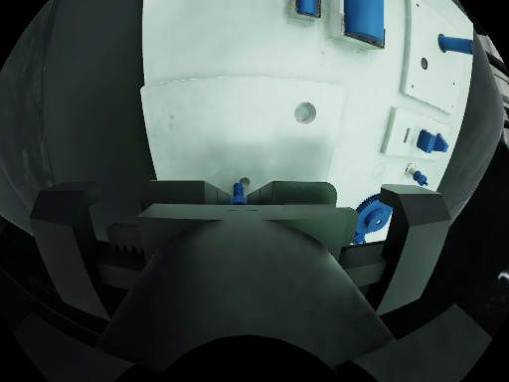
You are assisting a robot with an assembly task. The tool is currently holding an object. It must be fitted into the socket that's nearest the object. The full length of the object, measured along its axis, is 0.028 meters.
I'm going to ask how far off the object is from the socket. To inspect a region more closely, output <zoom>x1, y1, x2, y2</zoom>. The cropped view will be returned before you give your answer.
<zoom>180, 140, 280, 240</zoom>
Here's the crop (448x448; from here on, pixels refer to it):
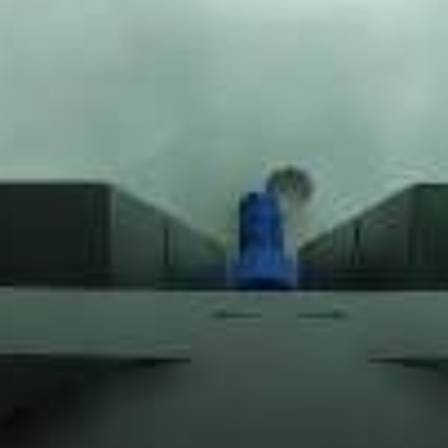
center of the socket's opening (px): (289, 189)
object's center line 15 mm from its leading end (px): (261, 258)
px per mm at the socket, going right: 5.4
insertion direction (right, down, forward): [-0.09, -0.57, 0.82]
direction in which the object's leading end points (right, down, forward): [-0.09, -0.58, 0.81]
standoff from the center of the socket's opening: 1.5 mm
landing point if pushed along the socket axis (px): (259, 204)
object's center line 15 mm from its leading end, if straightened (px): (261, 257)

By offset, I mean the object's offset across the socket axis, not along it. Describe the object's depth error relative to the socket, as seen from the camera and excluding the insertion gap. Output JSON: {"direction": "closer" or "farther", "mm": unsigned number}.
{"direction": "farther", "mm": 2.9}
